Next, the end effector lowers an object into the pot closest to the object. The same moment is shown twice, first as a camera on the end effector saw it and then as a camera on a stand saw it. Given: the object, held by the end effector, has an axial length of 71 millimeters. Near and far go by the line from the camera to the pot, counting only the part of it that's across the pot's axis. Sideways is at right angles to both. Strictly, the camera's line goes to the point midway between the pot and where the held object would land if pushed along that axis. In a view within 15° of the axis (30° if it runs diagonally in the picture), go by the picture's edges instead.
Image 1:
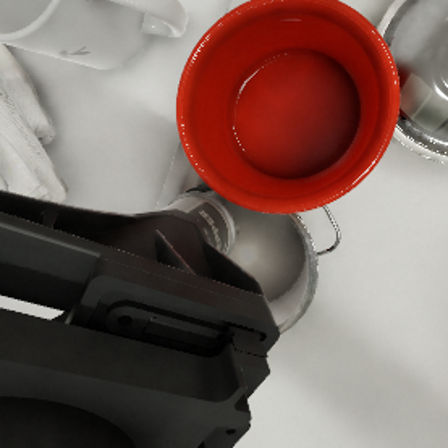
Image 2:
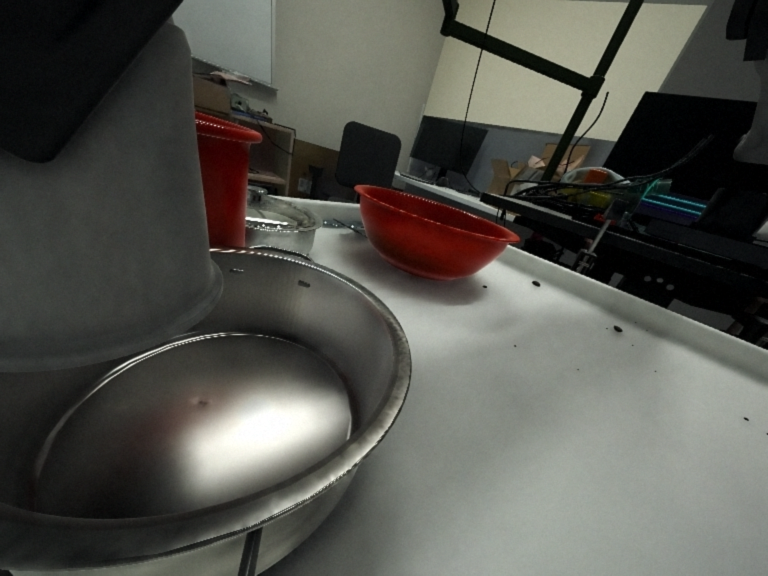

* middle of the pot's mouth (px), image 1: (228, 264)
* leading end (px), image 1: (198, 230)
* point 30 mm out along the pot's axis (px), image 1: (214, 283)
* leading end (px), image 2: (102, 290)
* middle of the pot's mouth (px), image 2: (236, 315)
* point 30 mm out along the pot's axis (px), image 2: (241, 203)
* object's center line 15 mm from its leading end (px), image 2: (83, 228)
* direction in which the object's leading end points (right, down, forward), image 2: [-0.27, 0.82, 0.50]
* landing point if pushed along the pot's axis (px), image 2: (106, 309)
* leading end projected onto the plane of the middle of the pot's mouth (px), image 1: (201, 228)
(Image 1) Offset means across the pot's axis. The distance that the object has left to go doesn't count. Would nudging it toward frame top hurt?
Yes
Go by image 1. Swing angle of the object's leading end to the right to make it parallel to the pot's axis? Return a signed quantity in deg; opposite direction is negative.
-5
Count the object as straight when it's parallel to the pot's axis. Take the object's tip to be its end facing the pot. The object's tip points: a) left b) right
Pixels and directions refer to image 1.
b
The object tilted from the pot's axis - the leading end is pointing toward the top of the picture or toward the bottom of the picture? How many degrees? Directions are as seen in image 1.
2° up
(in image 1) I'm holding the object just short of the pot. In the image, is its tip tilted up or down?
Up
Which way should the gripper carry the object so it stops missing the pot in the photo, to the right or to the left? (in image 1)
It should carry it to the right.
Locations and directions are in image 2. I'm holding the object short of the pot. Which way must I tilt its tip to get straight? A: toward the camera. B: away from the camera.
A
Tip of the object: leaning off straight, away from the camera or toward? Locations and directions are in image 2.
Away
